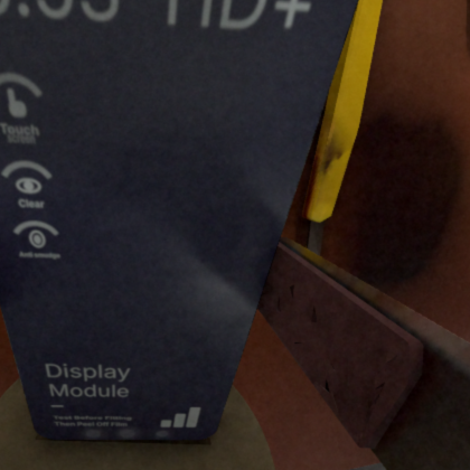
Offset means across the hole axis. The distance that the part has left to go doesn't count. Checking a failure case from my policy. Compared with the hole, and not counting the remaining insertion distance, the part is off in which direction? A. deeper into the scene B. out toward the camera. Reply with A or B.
B

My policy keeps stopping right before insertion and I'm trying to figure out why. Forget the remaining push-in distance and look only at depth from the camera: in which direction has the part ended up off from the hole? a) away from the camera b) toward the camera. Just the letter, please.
b

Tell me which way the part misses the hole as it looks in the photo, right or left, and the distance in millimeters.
Right, 1 millimeter

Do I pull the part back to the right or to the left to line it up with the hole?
left

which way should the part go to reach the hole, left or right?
left

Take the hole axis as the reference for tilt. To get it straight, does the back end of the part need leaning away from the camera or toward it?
Away from the camera
